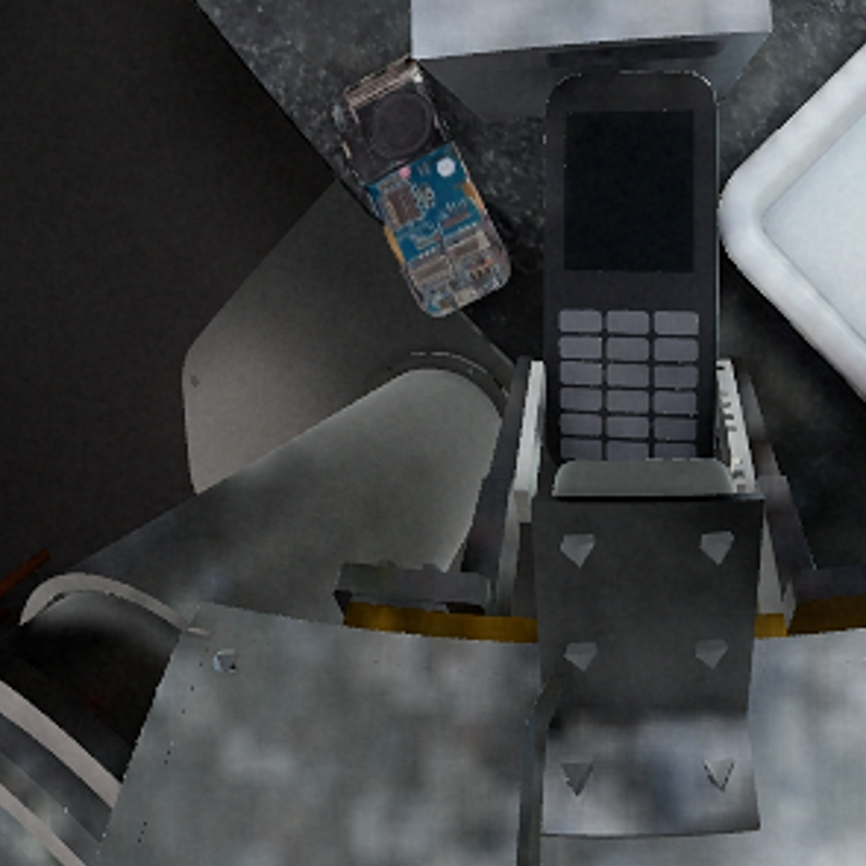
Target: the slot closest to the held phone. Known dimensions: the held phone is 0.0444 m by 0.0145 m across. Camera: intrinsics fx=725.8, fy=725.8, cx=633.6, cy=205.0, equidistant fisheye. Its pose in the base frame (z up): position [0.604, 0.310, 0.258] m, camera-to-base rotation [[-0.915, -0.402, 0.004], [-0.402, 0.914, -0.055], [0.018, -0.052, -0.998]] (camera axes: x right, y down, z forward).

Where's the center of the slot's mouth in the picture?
(633, 53)
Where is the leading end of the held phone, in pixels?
(633, 76)
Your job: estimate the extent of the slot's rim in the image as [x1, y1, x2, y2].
[538, 39, 728, 69]
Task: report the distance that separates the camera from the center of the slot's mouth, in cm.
18.7 cm
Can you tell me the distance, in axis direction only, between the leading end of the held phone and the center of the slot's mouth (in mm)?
5.0 mm
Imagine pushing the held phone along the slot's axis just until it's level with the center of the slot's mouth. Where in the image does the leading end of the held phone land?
(631, 57)
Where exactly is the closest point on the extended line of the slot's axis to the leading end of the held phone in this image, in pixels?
(635, 72)
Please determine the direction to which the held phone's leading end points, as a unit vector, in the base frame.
[0.40, -0.92, 0.00]
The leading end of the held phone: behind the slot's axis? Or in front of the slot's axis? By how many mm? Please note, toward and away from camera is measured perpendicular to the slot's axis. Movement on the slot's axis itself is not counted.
Unclear from this view: somewhere between 2.0 mm in front and 10.0 mm behind. I'd look again from closer, or from another side.
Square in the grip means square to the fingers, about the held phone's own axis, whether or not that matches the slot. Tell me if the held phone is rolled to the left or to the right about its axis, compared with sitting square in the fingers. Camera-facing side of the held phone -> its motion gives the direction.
left
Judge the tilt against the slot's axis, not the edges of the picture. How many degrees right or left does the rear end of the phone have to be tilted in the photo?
5° right.
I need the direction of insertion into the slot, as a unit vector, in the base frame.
[0.47, -0.88, 0.00]
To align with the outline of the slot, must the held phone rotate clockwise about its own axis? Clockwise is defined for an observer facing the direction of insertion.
yes
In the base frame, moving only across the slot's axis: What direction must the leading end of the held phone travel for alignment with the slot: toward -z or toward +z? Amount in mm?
Can't tell exactly from this view: probably between 1.0 mm +z and 14.0 mm +z. I'd look again from closer, or from another side.
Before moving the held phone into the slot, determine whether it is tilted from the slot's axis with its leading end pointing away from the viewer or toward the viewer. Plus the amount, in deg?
0°
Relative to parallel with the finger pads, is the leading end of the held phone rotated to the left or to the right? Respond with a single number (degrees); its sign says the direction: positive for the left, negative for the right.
0
